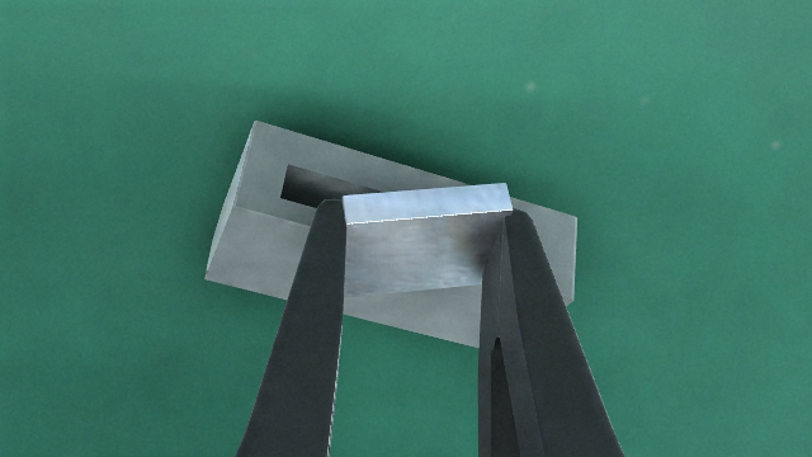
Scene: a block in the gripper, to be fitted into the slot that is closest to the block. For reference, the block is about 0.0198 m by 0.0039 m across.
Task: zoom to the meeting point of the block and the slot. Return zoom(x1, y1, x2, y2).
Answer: zoom(230, 27, 660, 457)
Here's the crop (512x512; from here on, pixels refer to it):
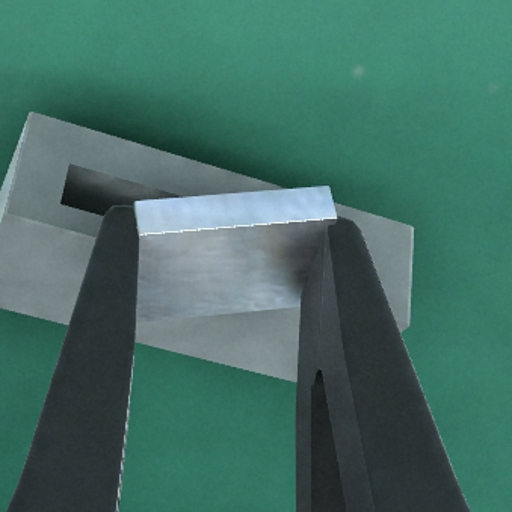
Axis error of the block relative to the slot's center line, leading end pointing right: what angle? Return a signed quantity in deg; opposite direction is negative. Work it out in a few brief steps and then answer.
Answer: Leading end at [217, 299]
10 mm back along its center line: [226, 257]
If it were straight, that would be at [249, 267]
The difference has a component of 22.0 px left
At about 8.86 px/mm, that's 22.0 / 8.86 = 2.5 mm
Its rear end leans asin(2.5 / 10) = 14° that way, so its leading end points right
So: 14
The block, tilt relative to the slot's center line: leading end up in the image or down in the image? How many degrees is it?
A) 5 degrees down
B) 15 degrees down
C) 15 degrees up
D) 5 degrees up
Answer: A
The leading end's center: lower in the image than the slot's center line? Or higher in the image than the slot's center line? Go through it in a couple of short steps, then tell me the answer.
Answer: Leading end at [217, 299], slot at [150, 207]
Gap along the axis ≈ 4.8 mm
Pushed straight in, it lands at [203, 313]
Its miss has a component of 97.7 px down in the image
Scale that way ≈ 7.62 px/mm
Offset = 97.7 / 7.62 = 12.8 mm
So: lower
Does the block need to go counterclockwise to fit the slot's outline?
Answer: No
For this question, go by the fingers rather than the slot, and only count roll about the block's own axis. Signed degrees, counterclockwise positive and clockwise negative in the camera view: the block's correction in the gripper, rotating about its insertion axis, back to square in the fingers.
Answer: -9°
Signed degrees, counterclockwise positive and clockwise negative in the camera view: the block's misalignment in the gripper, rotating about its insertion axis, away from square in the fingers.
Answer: 9°
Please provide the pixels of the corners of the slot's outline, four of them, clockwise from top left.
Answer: [69, 163], [235, 211], [229, 251], [60, 204]
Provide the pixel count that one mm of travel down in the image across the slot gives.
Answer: 7.3
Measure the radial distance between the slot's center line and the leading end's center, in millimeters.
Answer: 14.6 mm
